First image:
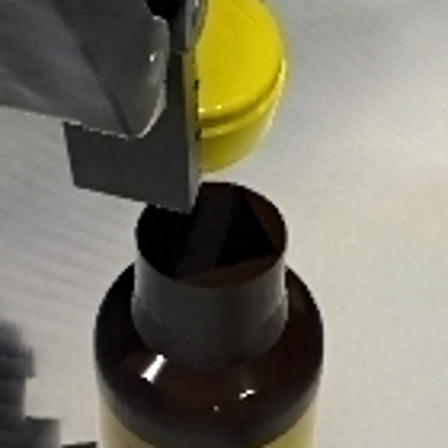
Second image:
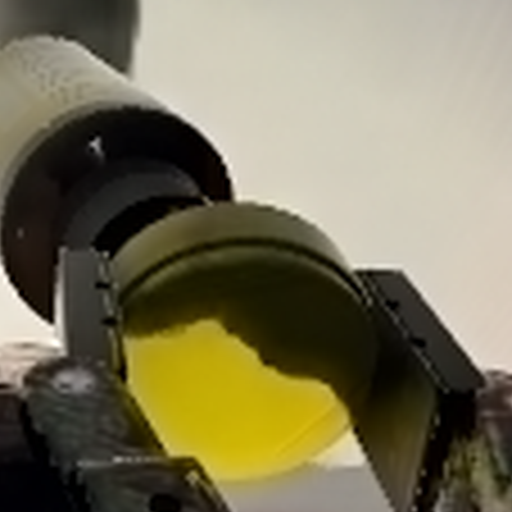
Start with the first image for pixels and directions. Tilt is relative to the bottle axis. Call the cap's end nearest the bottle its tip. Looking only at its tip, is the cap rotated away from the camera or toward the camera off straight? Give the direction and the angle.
Away from the camera, 15°
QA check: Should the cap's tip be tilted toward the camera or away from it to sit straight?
The tip should be tilted 15° toward the camera.
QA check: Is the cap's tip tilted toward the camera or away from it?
The tip is tilted 15° away from the camera.
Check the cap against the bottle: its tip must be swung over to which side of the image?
Right
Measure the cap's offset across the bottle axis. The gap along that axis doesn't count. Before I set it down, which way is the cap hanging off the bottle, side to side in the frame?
Left
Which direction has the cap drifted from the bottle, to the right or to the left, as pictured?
It has drifted to the left.
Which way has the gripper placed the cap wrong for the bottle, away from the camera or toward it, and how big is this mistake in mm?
Toward the camera, 1.3 mm.
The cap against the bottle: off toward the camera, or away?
toward the camera
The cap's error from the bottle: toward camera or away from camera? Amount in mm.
Toward camera, 1.3 mm.
